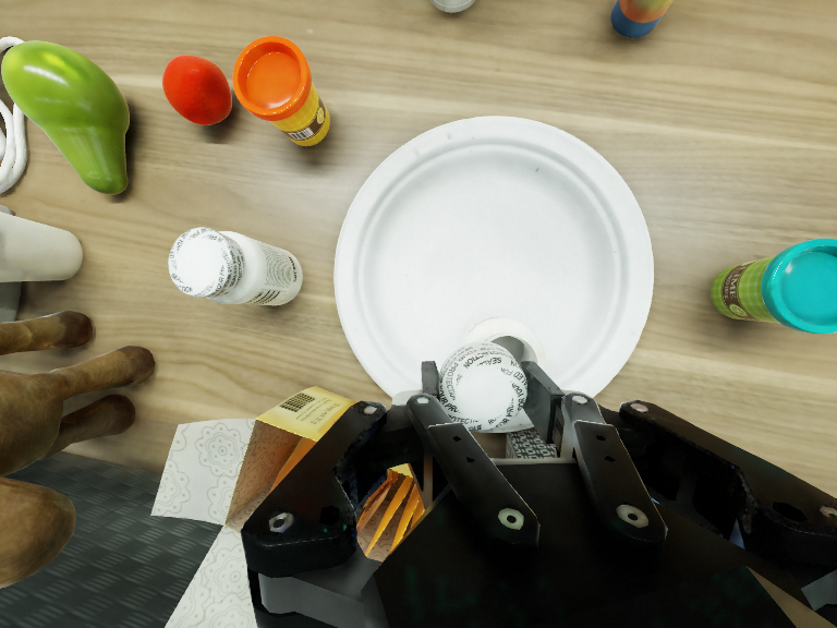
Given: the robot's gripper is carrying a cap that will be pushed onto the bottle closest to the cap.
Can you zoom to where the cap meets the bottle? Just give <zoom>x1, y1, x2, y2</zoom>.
<zoom>380, 290, 580, 490</zoom>
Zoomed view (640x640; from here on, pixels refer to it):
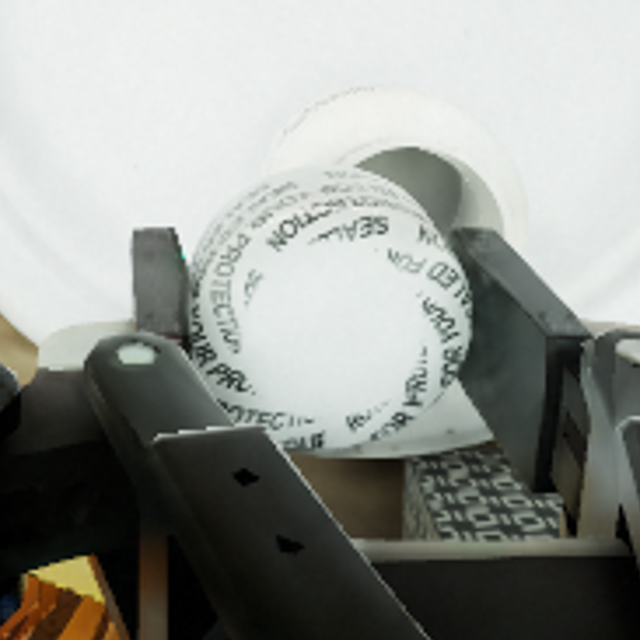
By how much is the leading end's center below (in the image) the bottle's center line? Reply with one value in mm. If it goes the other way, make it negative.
5.2
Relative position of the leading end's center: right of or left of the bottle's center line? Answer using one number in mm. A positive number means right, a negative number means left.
-15.4
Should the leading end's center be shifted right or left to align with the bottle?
Right
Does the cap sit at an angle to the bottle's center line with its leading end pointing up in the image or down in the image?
Up
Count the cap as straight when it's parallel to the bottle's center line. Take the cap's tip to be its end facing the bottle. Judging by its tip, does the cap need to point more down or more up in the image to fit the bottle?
down
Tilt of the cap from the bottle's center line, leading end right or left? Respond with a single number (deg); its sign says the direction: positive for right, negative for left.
-6.7
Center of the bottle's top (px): (411, 237)
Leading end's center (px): (315, 276)
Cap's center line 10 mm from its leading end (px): (326, 309)
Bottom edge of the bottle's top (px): (411, 338)
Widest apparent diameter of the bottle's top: 205 px
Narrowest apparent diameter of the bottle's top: 198 px
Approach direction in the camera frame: [0.12, -0.01, 0.99]
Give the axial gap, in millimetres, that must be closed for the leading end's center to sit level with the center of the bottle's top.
Can't tell exactly from nearly end-on: probably 1 to 20 mm. A look from the side would settle it.
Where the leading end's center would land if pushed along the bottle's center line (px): (312, 268)
